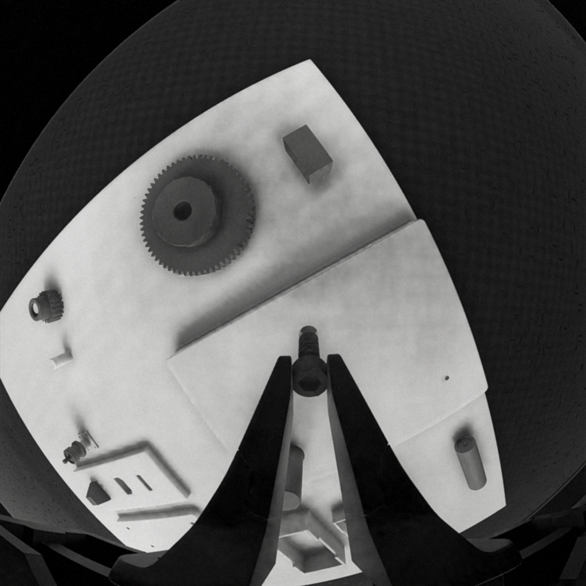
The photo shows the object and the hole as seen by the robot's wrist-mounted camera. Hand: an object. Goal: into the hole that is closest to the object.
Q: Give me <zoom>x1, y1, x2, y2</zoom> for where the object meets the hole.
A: <zoom>260, 300, 360, 400</zoom>
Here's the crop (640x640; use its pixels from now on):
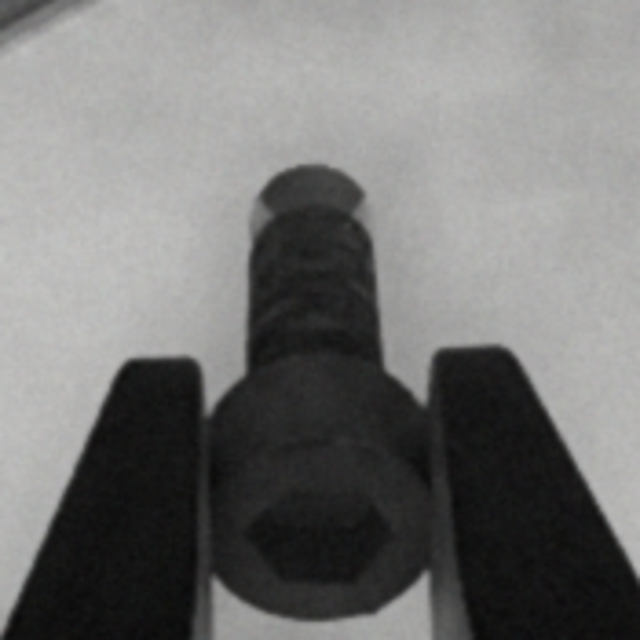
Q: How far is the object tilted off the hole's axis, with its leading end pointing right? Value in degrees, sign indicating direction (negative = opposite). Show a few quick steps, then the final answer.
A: Leading end at (311, 256)
20 mm back along its center line: (317, 442)
If it were straight, that would be at (309, 361)
The difference has a component of 8.6 px right
At about 18.26 px/mm, that's 8.6 / 18.26 = 0.5 mm
Its tail end leans asin(0.5 / 20) = 1° that way, so its leading end points left
Answer: -1
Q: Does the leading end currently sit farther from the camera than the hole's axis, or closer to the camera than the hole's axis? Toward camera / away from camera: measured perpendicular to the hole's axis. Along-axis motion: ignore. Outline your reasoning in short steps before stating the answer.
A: Leading end at (311, 256), hole at (311, 224)
Gap along the axis ≈ 15.7 mm
Pushed straight in, it lands at (312, 194)
Its miss has a component of 29.3 px closer to the camera
Scale that way ≈ 13.13 px/mm
Offset = 29.3 / 13.13 = 2.2 mm
Answer: Closer
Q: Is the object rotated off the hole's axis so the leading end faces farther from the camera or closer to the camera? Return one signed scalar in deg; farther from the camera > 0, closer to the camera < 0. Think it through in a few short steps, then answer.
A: Leading end at (311, 256)
20 mm back along its center line: (317, 442)
If it were straight, that would be at (309, 361)
The difference has a component of 84.3 px farther from the camera
At about 16.85 px/mm, that's 84.3 / 16.85 = 5.0 mm
Its tail end leans asin(5.0 / 20) = 14° that way, so its leading end points closer to the camera
Answer: -14
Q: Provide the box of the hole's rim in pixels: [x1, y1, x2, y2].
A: [250, 165, 371, 281]
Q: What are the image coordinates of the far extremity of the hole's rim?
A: (310, 282)
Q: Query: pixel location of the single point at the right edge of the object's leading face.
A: (375, 256)
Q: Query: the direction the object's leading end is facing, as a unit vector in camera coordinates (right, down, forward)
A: [0.03, -0.37, 0.93]
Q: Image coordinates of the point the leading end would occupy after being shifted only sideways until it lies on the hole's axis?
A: (310, 289)
